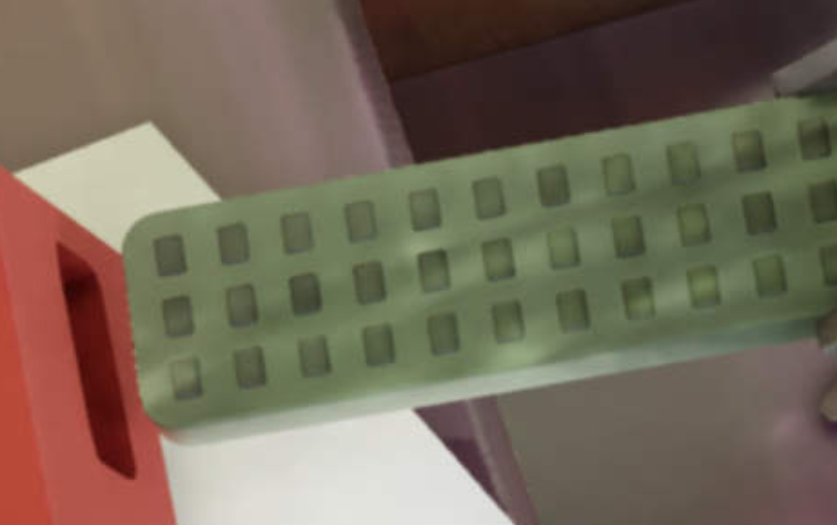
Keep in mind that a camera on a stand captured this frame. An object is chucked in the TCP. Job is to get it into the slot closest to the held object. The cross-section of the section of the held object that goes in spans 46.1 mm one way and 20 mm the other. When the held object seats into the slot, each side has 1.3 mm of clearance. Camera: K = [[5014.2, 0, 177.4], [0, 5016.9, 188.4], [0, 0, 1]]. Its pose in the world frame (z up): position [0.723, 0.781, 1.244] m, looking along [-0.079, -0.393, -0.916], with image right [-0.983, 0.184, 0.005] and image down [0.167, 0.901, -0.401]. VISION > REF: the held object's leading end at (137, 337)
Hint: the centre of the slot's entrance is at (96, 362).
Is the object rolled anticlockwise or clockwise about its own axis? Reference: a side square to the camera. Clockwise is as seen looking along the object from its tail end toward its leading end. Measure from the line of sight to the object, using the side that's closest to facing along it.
clockwise
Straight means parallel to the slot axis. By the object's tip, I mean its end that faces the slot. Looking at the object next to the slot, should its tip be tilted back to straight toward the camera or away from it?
Its tip should be tilted back away from the camera.
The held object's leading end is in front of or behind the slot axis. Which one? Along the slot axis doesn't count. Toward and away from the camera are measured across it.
in front
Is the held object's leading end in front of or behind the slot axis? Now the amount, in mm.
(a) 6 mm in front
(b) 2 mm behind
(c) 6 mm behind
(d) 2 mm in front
a
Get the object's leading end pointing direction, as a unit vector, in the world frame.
[0.97, -0.08, -0.21]
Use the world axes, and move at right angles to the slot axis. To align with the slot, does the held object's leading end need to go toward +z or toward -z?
-z
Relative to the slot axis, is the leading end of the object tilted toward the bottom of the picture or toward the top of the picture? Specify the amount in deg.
up, 9 degrees
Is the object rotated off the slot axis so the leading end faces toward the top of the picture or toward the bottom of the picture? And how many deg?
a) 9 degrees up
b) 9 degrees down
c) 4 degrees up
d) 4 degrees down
a
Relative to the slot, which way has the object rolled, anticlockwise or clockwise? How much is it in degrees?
anticlockwise, 3 degrees
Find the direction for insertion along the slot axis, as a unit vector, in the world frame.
[0.92, 0.00, -0.40]
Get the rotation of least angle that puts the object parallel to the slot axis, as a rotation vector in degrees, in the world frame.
[2, 11, 4]
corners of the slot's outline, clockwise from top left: (52, 237), (97, 269), (139, 486), (95, 458)
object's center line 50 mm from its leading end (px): (381, 294)
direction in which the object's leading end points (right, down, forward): [-0.97, 0.17, 0.15]
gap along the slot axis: 12 mm
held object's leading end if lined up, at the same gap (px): (149, 344)
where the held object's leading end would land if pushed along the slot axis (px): (83, 355)
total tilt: 12 degrees
